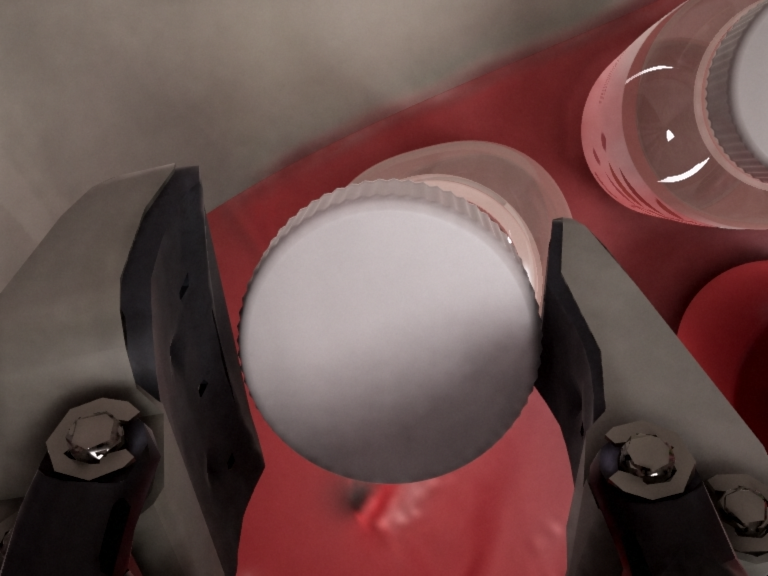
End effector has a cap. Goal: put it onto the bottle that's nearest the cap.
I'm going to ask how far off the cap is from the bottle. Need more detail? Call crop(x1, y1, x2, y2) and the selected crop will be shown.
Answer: crop(140, 106, 610, 576)
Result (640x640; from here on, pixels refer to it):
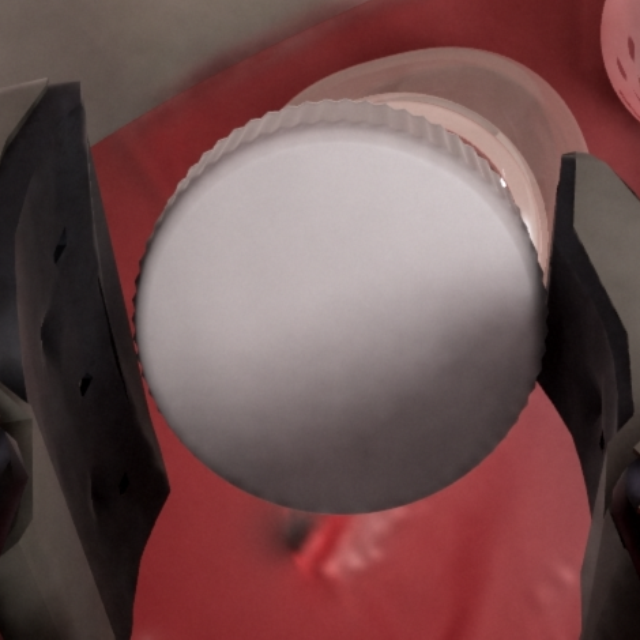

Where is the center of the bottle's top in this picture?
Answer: [397, 243]

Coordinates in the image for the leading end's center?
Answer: [341, 290]

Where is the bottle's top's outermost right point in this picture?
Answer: [543, 245]

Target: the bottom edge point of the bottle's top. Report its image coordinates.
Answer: [396, 383]

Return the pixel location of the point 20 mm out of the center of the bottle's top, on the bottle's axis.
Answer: [386, 262]

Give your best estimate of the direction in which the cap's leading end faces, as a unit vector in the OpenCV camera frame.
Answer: [0.03, -0.26, 0.97]

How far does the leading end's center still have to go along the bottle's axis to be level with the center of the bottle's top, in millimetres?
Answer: Hard to tell when looking along the axis: roughly 36 to 54 mm. A look from the side would settle it.

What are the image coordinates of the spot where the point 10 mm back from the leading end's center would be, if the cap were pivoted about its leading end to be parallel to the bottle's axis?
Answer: [330, 307]

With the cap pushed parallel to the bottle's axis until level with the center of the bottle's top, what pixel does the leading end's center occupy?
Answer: [377, 241]

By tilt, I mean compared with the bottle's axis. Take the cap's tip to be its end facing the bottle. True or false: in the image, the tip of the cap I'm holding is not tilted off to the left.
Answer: False

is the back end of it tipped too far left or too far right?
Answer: right

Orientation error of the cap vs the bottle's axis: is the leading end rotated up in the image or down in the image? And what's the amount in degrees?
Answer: Up, 7.9°

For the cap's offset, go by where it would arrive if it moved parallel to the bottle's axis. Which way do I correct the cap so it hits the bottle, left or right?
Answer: right
